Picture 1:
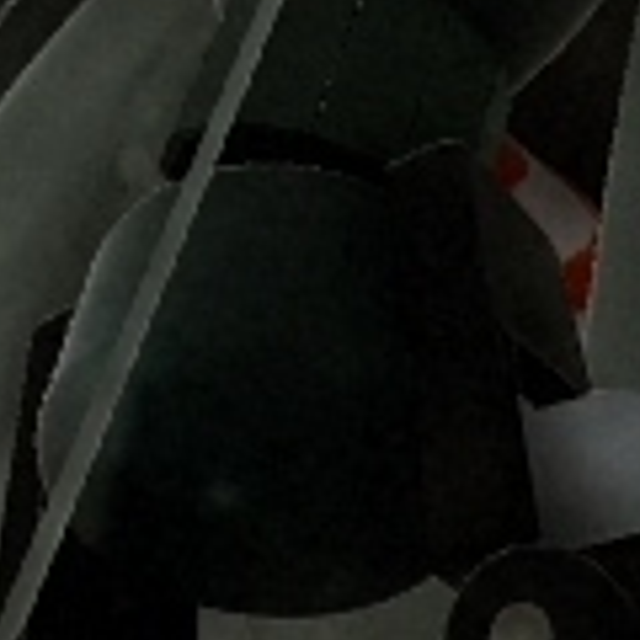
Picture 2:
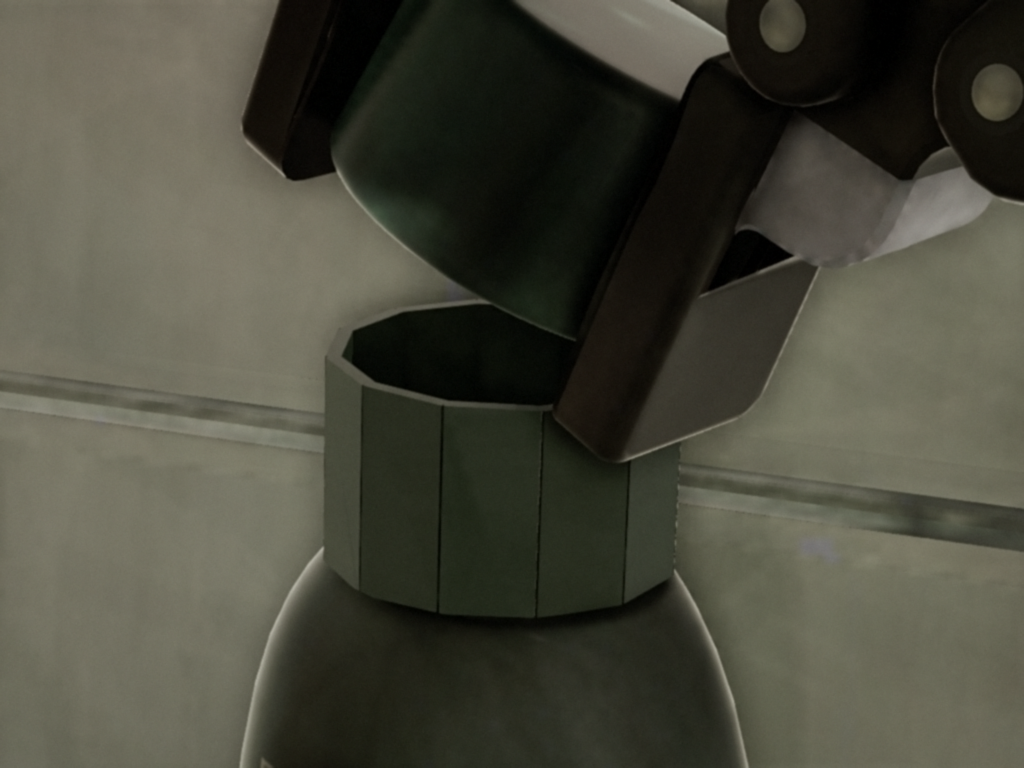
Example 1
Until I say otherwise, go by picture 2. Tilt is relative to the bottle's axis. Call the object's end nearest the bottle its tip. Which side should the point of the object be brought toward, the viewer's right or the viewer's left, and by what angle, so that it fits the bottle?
The viewer's right, 27°
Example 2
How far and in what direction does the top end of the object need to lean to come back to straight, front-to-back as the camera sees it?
6° away from the camera
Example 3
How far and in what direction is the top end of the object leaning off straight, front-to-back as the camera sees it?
6° toward the camera
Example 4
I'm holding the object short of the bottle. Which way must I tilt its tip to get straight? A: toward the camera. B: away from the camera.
A
